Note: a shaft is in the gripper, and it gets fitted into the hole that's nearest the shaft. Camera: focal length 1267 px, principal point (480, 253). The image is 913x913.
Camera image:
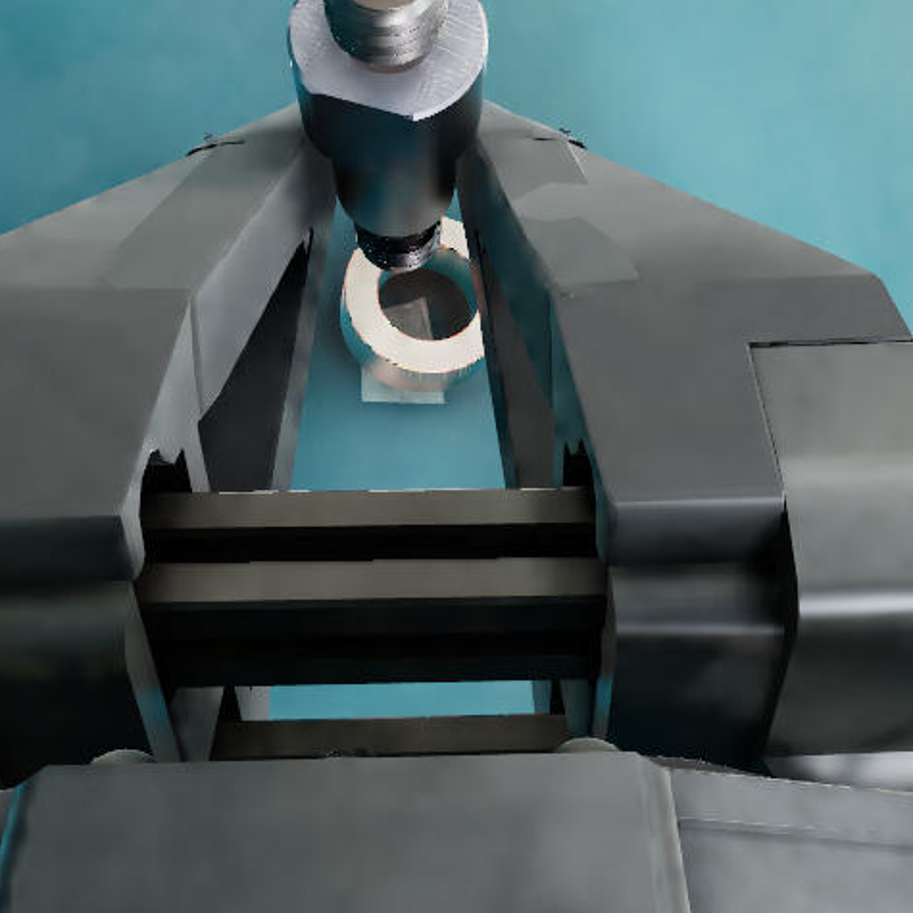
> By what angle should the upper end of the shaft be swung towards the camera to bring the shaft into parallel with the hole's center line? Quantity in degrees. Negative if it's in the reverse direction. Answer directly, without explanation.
-4
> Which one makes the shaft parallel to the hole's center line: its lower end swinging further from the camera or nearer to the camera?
nearer
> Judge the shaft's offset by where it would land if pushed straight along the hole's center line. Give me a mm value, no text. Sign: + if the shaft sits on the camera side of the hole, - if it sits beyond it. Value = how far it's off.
-1.8
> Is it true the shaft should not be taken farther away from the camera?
Yes
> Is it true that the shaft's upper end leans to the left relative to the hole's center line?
yes
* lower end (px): (399, 237)
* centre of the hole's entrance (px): (429, 291)
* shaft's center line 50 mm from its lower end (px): (389, 59)
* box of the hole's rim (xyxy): [377, 243, 480, 340]
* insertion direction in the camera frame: [-0.16, 0.39, 0.91]
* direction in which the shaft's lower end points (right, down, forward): [-0.04, 0.35, 0.93]
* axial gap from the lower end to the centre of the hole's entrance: 11.1 mm
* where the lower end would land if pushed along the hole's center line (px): (391, 268)
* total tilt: 7 degrees
